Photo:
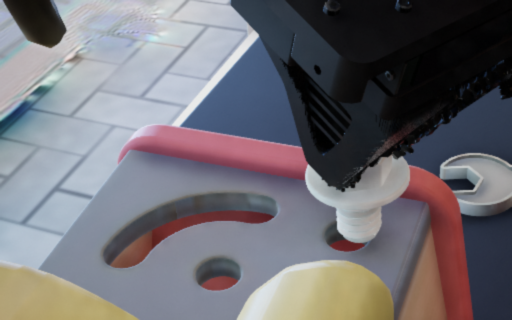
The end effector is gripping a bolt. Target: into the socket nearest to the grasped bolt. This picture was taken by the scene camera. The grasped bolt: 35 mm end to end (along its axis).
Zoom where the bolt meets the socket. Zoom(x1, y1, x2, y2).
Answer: zoom(300, 160, 420, 280)
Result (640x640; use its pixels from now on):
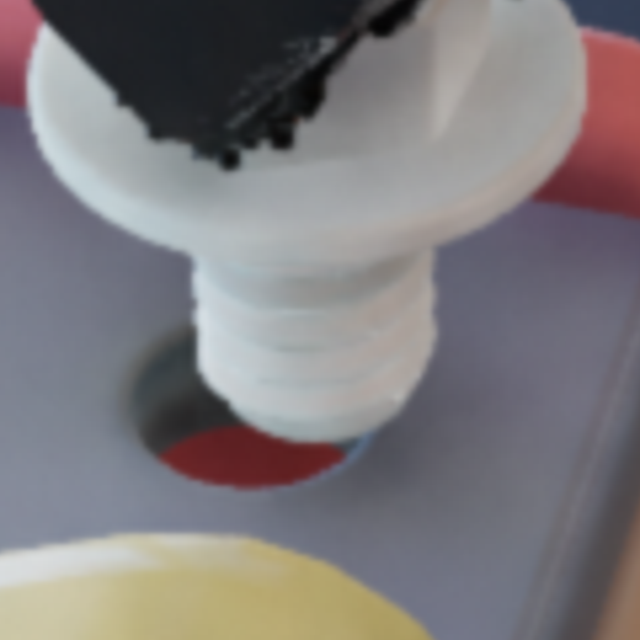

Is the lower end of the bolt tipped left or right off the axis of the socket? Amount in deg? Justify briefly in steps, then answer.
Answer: Lower end at (318, 374)
20 mm back along its center line: (309, 130)
If it were straight, that would be at (312, 133)
The difference has a component of 3.5 px left
At about 16.24 px/mm, that's 3.5 / 16.24 = 0.2 mm
Its upper end leans asin(0.2 / 20) = 1° that way, so its lower end points right
So: Right, 1°

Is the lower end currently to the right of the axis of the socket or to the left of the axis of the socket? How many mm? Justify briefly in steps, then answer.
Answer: Lower end at (318, 374), socket at (251, 402)
Gap along the axis ≈ 3.6 mm
Pushed straight in, it lands at (319, 416)
Its miss has a component of 67.5 px right
Scale that way ≈ 15.48 px/mm
Offset = 67.5 / 15.48 = 4.4 mm
So: Right, 4.4 mm
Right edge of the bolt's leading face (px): (425, 371)
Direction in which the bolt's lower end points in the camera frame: [0.09, 0.80, 0.59]
